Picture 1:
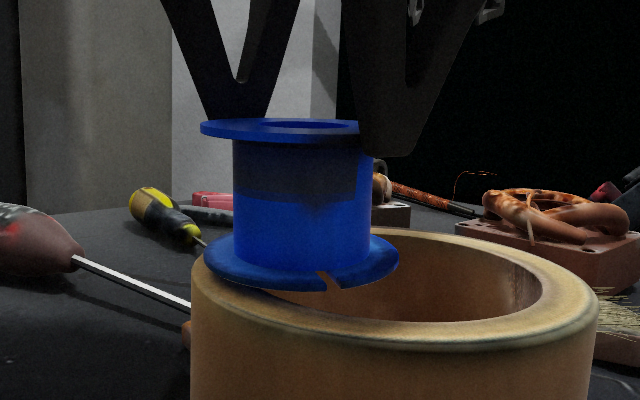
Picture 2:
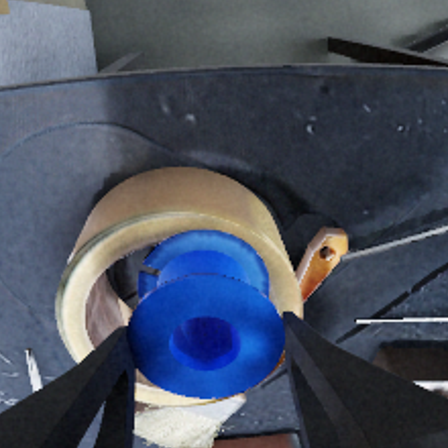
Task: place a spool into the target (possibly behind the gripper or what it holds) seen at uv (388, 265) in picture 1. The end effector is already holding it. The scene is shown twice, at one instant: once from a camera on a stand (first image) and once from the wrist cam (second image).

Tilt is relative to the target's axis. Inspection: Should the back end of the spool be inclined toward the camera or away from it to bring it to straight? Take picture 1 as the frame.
The back end should be inclined 3° away from the camera.
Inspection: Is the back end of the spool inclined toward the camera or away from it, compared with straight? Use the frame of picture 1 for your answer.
The back end is inclined 3° toward the camera.
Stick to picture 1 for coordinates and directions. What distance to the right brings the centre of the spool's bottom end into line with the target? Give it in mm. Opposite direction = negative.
23
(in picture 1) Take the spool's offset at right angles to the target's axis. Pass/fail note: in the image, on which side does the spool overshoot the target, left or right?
Left
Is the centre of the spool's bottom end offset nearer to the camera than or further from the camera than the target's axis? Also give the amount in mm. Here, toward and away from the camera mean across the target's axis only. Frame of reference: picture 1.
nearer, 8 mm
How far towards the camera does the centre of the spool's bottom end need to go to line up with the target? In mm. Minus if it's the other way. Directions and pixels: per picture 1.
-8
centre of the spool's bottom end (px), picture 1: (301, 255)
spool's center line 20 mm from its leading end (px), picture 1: (303, 180)
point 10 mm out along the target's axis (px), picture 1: (390, 230)
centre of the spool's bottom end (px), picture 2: (203, 288)
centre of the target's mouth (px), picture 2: (177, 327)
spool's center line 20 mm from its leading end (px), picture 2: (204, 319)
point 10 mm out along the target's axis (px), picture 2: (177, 343)
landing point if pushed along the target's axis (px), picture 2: (203, 282)
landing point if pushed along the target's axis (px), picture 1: (301, 269)
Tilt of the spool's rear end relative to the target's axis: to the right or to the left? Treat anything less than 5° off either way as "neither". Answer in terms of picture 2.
neither
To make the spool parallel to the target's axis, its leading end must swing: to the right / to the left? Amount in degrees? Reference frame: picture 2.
left, 1°
